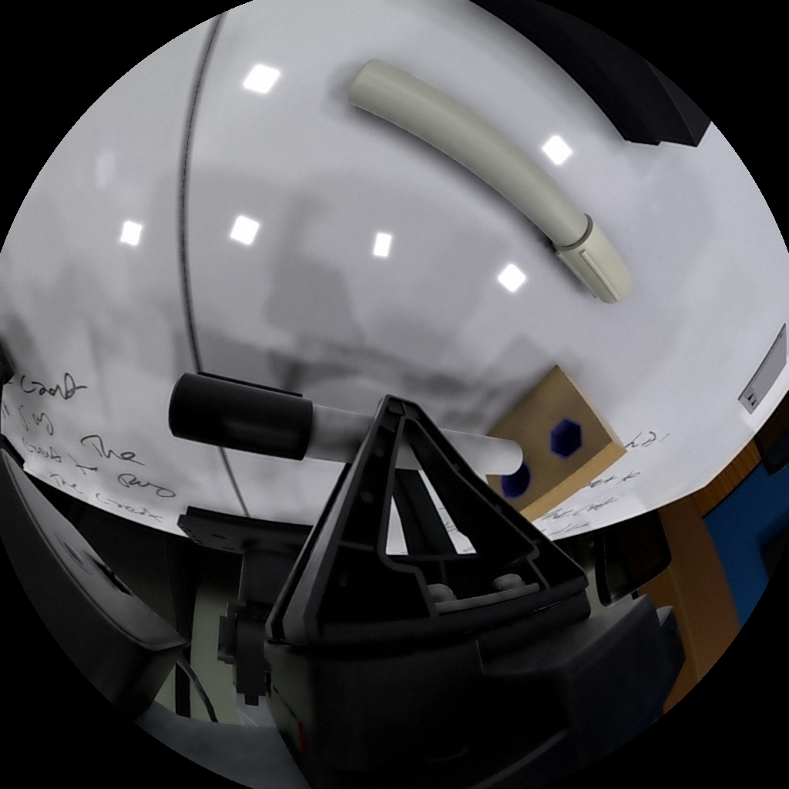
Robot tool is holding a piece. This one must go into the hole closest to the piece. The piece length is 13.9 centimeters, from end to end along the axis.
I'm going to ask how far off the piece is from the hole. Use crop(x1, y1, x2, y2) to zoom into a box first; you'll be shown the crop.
crop(440, 400, 570, 530)
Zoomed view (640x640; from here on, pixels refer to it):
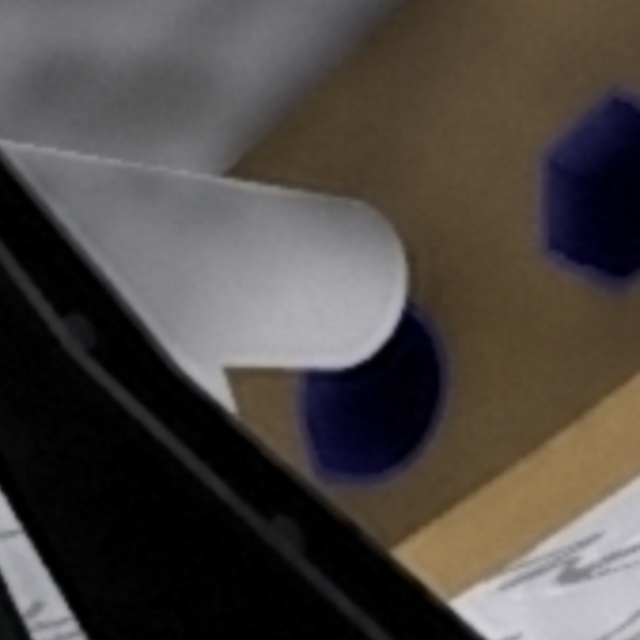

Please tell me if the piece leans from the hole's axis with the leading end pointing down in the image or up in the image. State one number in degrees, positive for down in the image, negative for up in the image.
-7

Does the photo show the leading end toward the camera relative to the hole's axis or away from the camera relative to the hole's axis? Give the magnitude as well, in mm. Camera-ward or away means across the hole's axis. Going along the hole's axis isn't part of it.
3 mm toward

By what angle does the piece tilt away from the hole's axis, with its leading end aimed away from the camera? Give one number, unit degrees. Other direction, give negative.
+2

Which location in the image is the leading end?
(347, 284)

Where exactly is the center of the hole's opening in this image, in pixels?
(368, 393)

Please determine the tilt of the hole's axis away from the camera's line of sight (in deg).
38

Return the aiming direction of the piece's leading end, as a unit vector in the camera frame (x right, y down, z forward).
[0.87, 0.20, 0.45]

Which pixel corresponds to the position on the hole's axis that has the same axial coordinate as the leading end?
(294, 376)

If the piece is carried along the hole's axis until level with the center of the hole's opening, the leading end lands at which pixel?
(418, 306)
